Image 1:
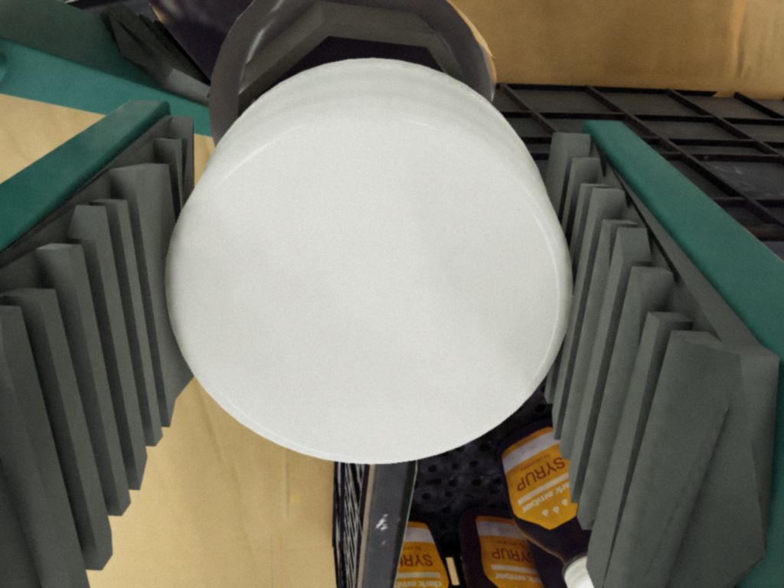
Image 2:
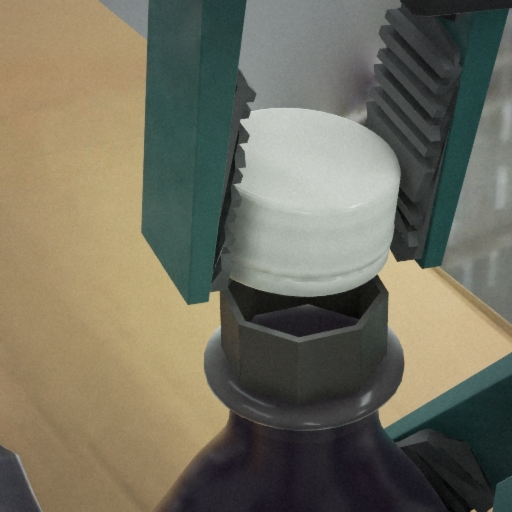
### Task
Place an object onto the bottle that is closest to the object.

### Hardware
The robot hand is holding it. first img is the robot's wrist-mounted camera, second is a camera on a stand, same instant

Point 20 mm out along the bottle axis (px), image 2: [304, 201]
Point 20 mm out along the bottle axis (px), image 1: [385, 230]
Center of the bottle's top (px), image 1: [366, 159]
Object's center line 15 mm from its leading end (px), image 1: [370, 294]
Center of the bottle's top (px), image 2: [303, 288]
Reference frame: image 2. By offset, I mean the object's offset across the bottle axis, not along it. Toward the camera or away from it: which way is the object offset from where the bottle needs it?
Away
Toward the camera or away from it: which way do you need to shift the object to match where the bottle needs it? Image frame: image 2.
Toward
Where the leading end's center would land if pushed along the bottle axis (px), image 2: [290, 273]
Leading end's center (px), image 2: [291, 240]
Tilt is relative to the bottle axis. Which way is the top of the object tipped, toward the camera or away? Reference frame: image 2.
away
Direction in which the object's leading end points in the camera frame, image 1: [0.00, -0.49, 0.87]
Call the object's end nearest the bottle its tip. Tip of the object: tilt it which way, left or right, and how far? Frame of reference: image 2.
6.0° to the right
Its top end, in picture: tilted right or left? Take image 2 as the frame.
right
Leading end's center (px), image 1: [373, 228]
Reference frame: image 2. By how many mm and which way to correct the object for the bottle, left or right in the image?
2.4 mm right
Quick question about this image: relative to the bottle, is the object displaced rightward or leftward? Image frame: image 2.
It's displaced leftward.
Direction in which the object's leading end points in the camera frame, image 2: [-0.10, 0.82, 0.56]
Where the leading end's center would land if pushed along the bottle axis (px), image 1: [367, 201]
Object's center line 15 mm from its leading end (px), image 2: [300, 172]
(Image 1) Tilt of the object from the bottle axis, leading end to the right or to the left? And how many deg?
Right, 6.4°
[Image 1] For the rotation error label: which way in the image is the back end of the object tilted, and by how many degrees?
Left, 6.4°
